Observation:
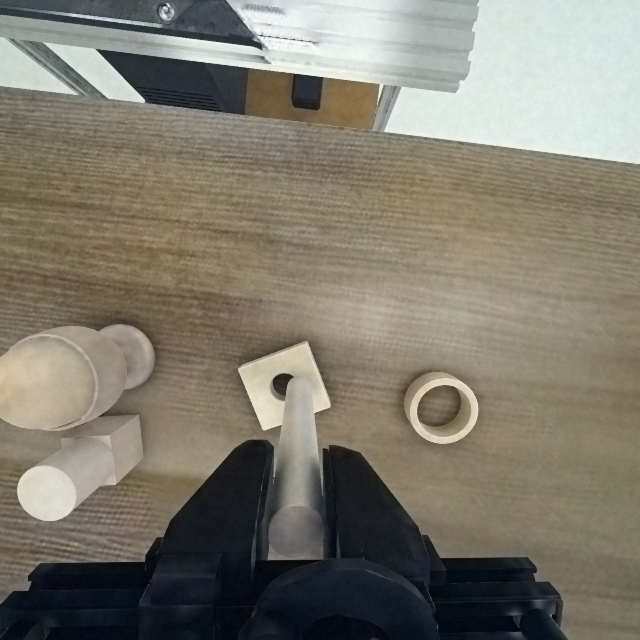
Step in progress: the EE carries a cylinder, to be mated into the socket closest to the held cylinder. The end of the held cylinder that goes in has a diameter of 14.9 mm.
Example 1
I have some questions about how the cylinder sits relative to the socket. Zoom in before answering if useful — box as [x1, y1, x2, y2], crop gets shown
[250, 340, 350, 440]
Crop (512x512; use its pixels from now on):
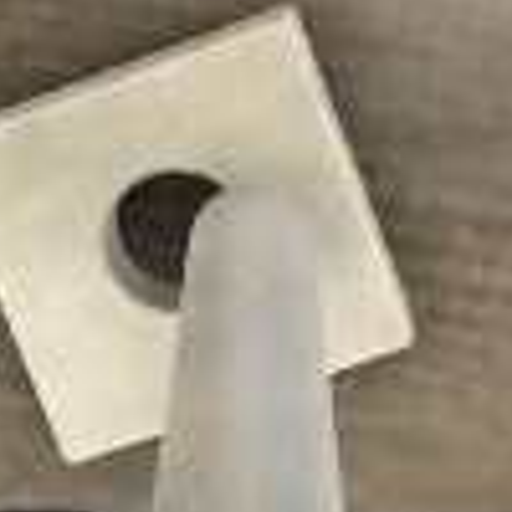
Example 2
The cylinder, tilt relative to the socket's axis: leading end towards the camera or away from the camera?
Away
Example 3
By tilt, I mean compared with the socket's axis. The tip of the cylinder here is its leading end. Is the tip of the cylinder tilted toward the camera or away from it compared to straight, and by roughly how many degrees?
Away from the camera, 2°
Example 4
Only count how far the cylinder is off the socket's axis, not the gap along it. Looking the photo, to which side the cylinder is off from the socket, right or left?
Right
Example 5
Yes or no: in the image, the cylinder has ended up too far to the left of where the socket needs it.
No
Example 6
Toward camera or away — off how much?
3.3 mm toward the camera.
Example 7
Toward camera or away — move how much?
3.3 mm away from the camera.
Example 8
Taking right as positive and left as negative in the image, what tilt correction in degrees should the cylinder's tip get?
4°
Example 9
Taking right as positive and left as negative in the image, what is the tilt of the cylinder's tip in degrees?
-4°
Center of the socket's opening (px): (176, 242)
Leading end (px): (252, 244)
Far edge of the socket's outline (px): (155, 308)
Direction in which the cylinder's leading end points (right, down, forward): [-0.07, -0.09, 0.99]
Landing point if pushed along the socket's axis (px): (253, 238)
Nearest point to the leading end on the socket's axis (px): (173, 248)
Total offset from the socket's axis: 9.4 mm
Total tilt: 5°
